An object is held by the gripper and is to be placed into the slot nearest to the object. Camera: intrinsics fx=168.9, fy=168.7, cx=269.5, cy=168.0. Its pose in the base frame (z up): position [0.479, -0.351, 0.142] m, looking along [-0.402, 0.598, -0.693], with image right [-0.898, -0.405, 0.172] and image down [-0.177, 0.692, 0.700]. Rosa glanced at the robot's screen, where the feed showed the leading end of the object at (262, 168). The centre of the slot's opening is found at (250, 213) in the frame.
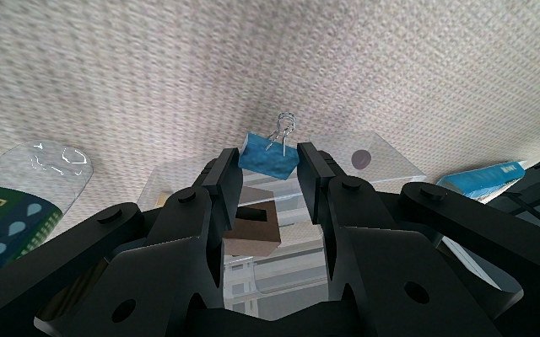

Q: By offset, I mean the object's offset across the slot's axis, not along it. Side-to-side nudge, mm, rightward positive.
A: 8.6 mm
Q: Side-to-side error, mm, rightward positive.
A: -8.6 mm
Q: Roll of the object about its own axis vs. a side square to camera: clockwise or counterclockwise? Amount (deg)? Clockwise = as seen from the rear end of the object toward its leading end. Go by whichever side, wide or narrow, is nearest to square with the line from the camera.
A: Counterclockwise, 20 deg
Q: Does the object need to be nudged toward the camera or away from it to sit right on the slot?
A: Away from it
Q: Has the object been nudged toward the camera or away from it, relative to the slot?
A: Toward it
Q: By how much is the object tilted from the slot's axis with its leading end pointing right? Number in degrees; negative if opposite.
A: 0
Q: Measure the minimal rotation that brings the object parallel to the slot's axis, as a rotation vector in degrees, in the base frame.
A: [1, 0, 0]
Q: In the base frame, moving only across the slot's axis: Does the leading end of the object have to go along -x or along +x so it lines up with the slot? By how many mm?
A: -x, 16.4 mm
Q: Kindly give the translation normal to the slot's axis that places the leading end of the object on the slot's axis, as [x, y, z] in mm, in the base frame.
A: [-16.4, 0.0, -10.7]
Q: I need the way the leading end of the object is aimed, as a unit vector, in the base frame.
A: [0.00, 1.00, -0.01]
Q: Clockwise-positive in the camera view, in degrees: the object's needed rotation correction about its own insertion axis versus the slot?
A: -4°
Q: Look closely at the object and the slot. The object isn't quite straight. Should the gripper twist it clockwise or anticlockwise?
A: anticlockwise
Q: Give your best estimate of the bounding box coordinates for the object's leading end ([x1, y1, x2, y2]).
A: [236, 156, 285, 181]
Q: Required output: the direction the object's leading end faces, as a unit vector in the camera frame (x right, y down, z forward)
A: [-0.41, 0.69, 0.60]
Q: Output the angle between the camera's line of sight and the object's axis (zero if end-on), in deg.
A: 52 deg
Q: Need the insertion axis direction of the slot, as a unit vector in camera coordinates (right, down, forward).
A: [-0.40, 0.69, 0.60]
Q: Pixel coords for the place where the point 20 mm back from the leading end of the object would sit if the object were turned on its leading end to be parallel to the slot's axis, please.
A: (277, 140)
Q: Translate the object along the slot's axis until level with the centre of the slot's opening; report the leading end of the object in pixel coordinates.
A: (231, 224)
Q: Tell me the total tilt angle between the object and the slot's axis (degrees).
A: 1 deg
